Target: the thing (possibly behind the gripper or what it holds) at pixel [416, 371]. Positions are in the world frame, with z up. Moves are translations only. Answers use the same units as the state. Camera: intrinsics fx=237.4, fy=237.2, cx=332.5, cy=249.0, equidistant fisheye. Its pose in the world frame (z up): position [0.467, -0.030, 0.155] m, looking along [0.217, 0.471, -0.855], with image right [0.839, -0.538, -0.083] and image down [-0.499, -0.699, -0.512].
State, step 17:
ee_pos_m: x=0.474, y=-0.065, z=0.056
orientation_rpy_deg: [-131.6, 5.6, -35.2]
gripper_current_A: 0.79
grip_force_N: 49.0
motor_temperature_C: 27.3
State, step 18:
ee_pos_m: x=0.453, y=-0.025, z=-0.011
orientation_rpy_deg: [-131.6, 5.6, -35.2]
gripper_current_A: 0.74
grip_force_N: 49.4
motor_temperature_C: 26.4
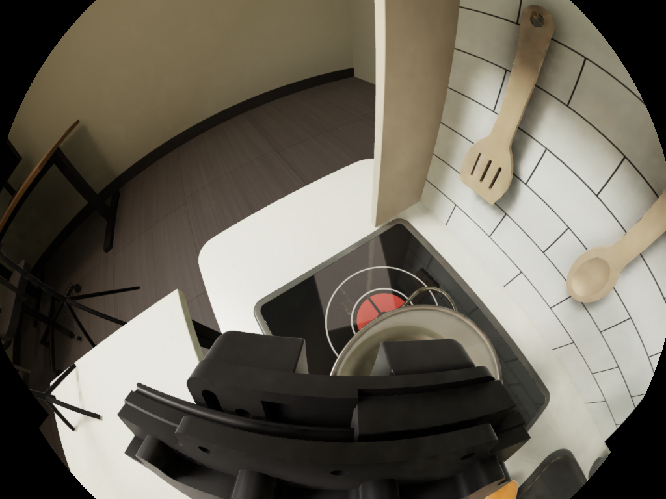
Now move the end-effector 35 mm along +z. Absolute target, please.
x=0.453, y=-0.025, z=0.024

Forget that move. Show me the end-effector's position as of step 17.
x=0.474, y=-0.065, z=0.056
